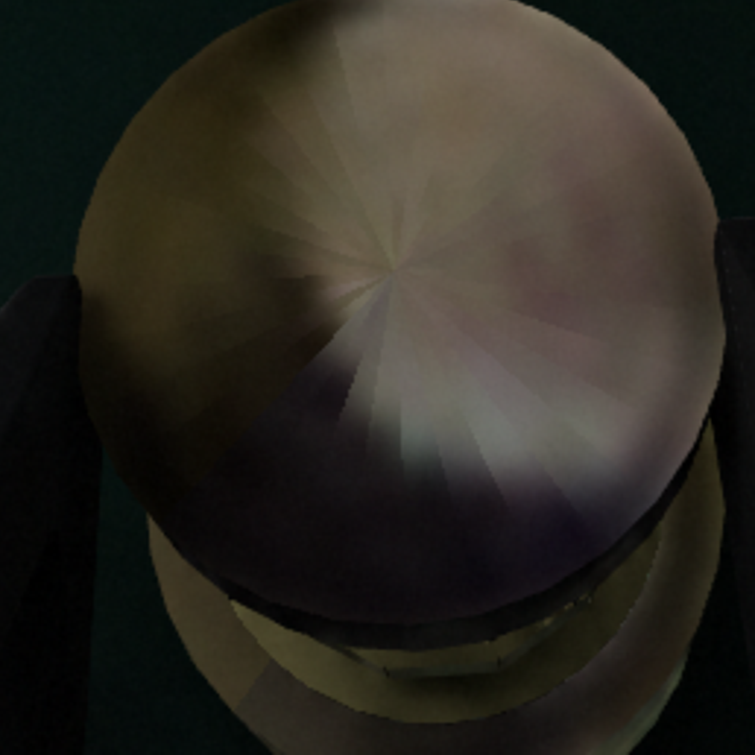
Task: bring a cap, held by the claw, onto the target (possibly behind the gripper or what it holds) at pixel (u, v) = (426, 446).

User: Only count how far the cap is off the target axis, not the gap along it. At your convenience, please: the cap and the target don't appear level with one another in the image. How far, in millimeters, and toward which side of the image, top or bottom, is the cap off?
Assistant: Toward the bottom, 2.1 mm
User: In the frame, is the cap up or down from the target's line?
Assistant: It's down from the line in the frame.
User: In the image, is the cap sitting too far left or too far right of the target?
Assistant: Right
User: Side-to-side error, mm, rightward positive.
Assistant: 0.8 mm
